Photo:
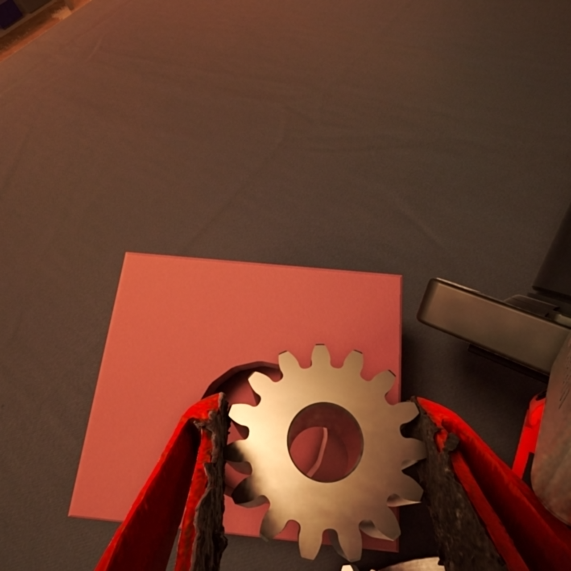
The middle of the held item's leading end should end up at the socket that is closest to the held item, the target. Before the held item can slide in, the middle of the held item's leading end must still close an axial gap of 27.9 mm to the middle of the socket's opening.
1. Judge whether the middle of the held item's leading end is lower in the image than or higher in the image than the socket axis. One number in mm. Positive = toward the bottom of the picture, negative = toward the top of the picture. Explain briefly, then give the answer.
Leading end at [318, 457], socket at [259, 429]
Gap along the axis ≈ 27.9 mm
Pushed straight in, it lands at [313, 449]
Its miss has a component of 19.8 px toward the bottom of the picture
Scale that way ≈ 3.3 px/mm
Offset = 19.8 / 3.3 = 6.0 mm
Answer: 6.0

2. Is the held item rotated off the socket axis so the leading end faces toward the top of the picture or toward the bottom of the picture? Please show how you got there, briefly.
Leading end at [318, 457]
20 mm back along its center line: [323, 444]
If it were straight, that would be at [324, 466]
The difference has a component of 21.1 px toward the top of the picture
At about 5.03 px/mm, that's 21.1 / 5.03 = 4.2 mm
Its back end leans asin(4.2 / 20) = 12° that way, so its leading end points toward the bottom of the picture
Answer: down

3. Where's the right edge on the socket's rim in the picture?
[327, 429]

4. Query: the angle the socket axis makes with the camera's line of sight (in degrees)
4

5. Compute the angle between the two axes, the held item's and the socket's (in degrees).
12
